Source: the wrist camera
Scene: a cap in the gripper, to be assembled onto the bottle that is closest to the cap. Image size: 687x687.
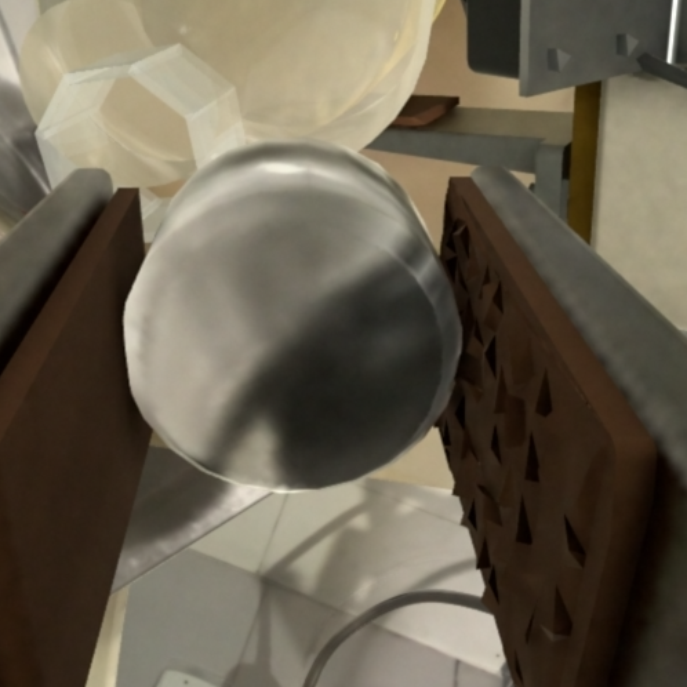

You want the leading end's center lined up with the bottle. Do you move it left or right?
left
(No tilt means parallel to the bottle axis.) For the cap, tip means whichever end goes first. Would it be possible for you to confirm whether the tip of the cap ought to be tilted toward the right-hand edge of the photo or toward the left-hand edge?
It ought to be tilted toward the right-hand edge.
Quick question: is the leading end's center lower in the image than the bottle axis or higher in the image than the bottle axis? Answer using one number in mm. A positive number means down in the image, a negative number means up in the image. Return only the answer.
5.4
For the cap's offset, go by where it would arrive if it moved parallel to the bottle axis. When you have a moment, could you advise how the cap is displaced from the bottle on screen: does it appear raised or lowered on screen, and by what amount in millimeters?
Lowered, 5.4 mm
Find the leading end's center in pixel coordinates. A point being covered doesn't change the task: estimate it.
[292, 277]
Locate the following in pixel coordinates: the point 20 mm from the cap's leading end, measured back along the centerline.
[292, 366]
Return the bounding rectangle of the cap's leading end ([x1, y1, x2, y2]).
[151, 136, 432, 397]
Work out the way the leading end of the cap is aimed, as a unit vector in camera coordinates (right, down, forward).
[-0.02, -0.47, 0.88]
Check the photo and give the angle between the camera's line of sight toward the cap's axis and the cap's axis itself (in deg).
22°
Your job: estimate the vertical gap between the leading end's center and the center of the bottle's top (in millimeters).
20.0 mm
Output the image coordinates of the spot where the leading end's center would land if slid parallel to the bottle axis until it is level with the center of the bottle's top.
[330, 216]
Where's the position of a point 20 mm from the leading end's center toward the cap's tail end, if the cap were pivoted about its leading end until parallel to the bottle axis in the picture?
[237, 367]
